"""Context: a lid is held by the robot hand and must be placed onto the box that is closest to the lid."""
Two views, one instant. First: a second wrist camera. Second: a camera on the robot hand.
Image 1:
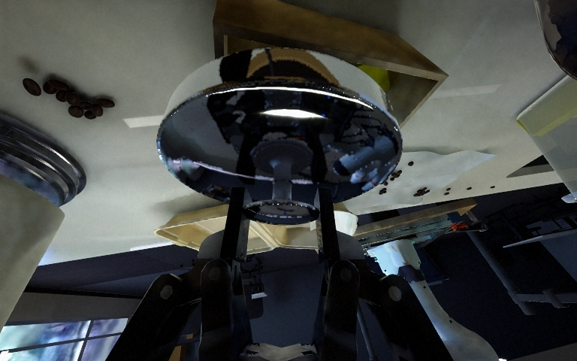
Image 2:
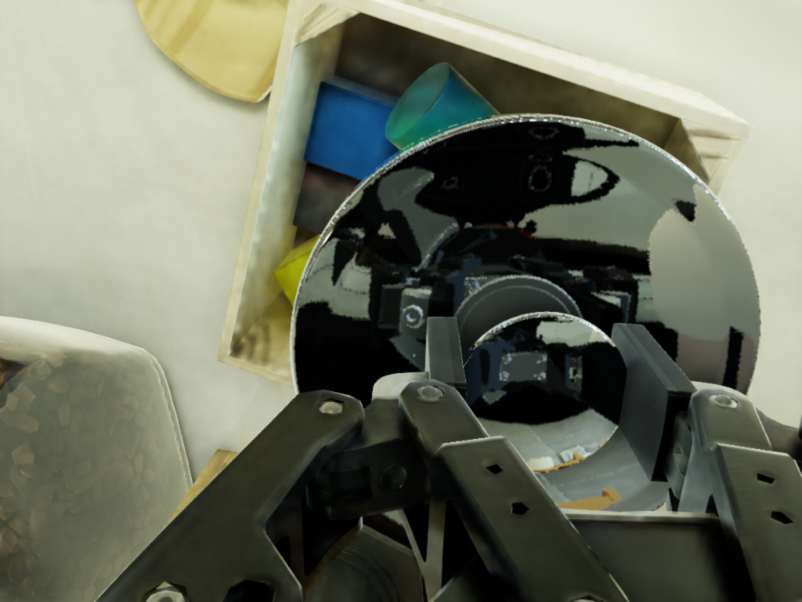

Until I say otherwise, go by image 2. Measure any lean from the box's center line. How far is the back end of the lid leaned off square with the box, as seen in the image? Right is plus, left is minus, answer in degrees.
9°
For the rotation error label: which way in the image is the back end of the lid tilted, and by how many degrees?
Right, 9°
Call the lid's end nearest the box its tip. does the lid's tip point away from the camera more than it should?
yes
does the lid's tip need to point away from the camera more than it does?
no
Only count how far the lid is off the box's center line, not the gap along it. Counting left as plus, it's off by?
-25 mm
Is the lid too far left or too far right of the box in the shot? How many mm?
Right, 25 mm
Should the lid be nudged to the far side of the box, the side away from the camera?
No
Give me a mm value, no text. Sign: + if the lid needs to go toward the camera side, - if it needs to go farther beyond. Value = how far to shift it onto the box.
13
